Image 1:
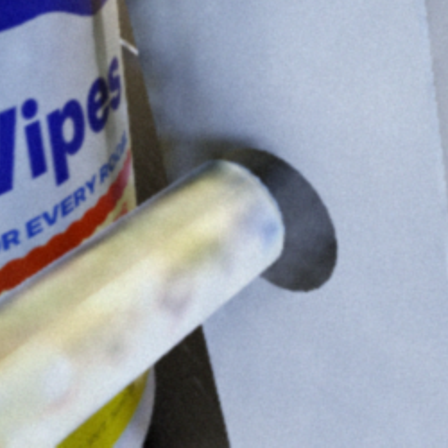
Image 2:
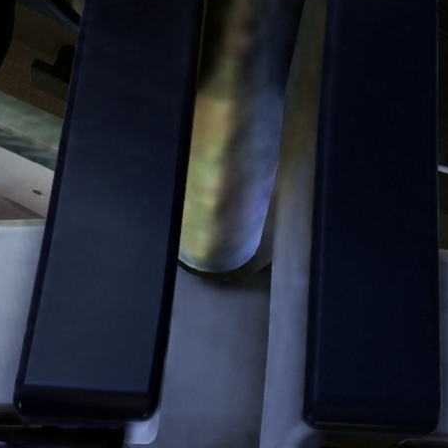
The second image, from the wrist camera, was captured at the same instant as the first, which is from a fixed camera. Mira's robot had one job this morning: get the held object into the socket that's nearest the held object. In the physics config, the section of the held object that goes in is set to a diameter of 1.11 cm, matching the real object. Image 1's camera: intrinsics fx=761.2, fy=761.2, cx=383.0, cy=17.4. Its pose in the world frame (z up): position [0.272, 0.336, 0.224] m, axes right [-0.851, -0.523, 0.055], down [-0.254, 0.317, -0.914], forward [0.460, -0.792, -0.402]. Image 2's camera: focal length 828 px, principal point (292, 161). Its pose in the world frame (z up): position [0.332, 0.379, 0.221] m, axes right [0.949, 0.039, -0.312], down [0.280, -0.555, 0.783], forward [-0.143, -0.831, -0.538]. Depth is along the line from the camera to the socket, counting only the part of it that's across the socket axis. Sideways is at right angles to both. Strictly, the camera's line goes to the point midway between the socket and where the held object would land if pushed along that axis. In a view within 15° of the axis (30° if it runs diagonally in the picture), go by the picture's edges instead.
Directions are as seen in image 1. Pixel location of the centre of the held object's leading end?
(247, 205)
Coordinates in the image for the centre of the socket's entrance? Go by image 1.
(271, 221)
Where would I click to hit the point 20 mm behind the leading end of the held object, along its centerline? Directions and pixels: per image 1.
(53, 350)
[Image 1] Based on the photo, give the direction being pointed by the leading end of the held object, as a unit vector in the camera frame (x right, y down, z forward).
[0.60, -0.37, 0.71]
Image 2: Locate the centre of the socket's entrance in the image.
(223, 222)
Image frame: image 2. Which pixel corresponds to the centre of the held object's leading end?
(213, 236)
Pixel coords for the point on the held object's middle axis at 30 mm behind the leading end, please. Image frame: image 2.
(239, 63)
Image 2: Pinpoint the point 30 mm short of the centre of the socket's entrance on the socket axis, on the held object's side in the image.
(214, 66)
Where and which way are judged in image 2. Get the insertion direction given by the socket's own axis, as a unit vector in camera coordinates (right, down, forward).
[-0.04, 0.56, 0.83]
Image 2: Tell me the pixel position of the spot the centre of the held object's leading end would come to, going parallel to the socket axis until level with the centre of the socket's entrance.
(214, 248)
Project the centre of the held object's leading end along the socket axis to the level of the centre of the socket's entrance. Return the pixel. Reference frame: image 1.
(269, 188)
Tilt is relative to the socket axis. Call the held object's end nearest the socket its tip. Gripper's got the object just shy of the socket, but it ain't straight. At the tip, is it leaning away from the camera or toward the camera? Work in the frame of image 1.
Toward
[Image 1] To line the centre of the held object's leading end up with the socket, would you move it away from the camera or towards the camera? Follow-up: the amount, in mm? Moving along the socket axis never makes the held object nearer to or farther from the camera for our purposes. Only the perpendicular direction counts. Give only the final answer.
Away, 3 mm
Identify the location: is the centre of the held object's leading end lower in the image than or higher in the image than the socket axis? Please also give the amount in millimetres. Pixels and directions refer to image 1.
Higher, 3 mm
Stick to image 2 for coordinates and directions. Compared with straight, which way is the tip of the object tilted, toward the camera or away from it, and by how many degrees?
Toward the camera, 2°
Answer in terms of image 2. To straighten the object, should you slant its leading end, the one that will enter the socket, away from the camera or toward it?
away
